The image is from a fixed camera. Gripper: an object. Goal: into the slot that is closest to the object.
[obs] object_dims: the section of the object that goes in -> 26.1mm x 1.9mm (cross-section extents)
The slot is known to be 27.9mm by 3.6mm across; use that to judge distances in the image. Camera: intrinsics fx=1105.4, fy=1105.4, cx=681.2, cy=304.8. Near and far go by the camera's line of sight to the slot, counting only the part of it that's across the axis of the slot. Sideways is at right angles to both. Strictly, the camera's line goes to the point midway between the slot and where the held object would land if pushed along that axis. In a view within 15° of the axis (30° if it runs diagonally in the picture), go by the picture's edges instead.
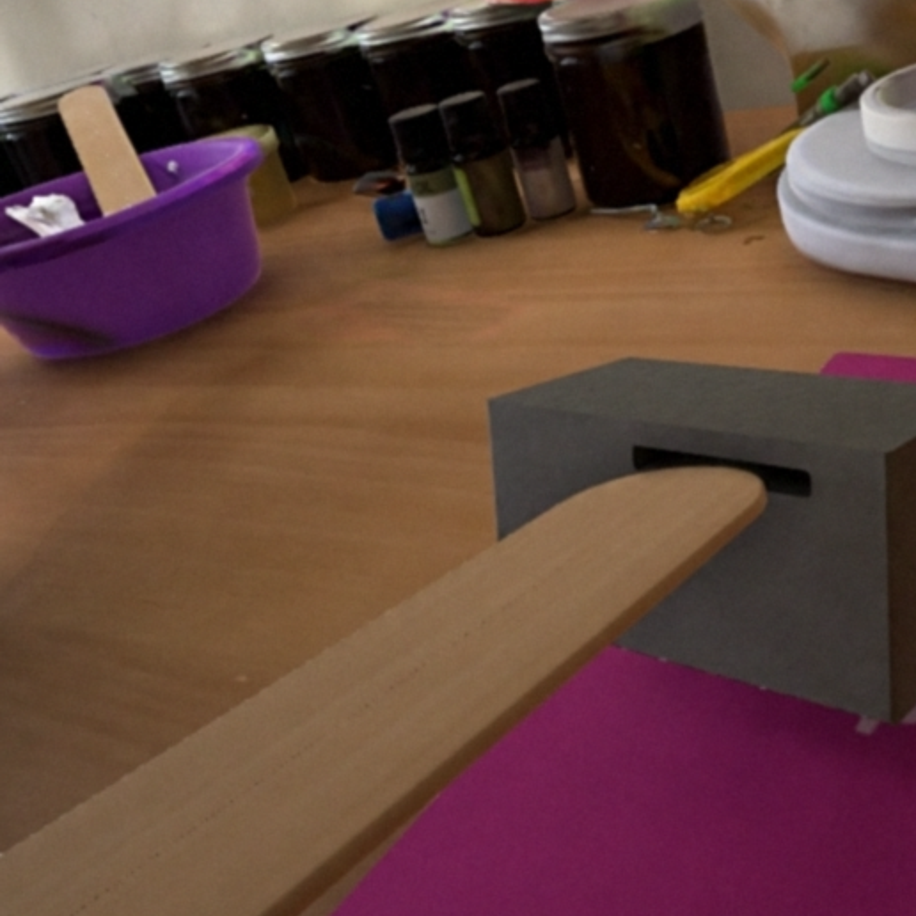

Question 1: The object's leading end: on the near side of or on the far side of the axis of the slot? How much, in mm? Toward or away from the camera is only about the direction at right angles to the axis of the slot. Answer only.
Near side, 5.0 mm

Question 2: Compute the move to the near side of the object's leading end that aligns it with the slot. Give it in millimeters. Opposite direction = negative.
-5.0

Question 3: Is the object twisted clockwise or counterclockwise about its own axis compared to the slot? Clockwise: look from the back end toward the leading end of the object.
Counterclockwise

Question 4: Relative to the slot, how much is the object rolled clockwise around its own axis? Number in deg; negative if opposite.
-7

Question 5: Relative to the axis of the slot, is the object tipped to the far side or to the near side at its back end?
Near side

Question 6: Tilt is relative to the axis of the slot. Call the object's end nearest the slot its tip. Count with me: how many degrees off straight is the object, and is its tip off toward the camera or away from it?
2 degrees, away from the camera.

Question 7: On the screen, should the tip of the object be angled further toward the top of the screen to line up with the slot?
No

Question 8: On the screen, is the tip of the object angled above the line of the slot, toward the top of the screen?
Yes

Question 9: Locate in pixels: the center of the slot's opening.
(716, 470)

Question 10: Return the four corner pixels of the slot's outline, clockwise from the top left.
(631, 444), (810, 470), (811, 498), (632, 469)

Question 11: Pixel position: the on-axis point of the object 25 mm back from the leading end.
(588, 555)

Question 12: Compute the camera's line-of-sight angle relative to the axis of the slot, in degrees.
37°

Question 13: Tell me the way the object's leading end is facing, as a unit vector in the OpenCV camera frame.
[0.50, -0.21, 0.84]

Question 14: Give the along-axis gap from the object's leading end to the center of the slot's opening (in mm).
8.6 mm

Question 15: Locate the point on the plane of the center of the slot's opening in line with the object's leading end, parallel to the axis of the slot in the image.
(743, 454)
